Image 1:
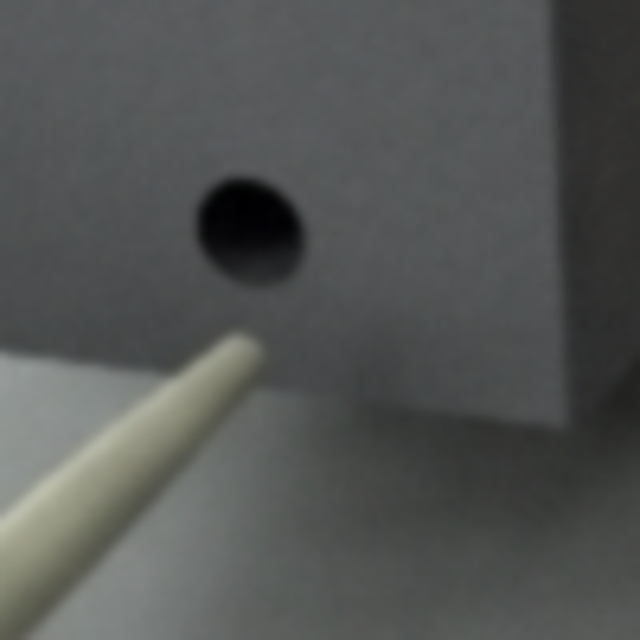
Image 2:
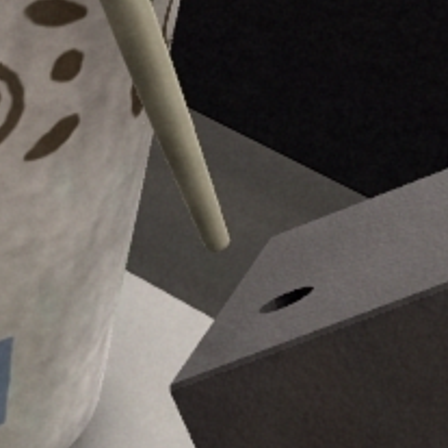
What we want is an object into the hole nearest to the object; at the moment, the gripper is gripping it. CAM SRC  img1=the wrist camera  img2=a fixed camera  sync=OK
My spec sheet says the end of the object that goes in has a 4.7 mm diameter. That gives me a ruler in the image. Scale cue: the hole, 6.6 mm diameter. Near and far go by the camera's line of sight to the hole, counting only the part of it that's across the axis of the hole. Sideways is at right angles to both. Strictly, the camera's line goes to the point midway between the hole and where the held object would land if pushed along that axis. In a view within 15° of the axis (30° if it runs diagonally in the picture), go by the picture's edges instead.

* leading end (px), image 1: [245, 357]
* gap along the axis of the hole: 9 mm
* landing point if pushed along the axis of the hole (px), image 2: [251, 320]
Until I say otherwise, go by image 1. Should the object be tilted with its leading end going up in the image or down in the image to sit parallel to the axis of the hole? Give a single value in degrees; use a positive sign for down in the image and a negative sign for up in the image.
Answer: 0
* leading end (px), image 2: [219, 248]
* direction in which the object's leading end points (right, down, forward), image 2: [0.33, 0.91, 0.26]
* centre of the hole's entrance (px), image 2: [285, 300]
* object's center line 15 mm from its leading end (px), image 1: [145, 452]
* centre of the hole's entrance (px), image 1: [250, 233]
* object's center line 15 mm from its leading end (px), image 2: [170, 118]
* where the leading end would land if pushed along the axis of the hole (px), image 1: [310, 296]
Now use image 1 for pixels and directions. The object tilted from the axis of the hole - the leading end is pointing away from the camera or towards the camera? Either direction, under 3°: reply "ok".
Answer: away
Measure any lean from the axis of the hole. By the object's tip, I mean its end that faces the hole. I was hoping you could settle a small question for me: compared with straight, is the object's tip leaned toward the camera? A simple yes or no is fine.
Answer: No
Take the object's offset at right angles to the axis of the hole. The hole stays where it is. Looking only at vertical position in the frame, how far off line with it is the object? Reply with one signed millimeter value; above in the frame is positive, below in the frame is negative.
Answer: -5 mm
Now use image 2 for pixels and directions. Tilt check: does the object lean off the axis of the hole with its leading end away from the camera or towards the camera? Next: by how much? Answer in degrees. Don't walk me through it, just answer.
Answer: 7° away
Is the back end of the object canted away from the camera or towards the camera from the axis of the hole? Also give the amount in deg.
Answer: 7° towards
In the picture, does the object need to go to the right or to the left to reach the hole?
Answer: It needs to go to the right.
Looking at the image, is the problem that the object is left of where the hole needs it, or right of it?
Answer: It's left of it.
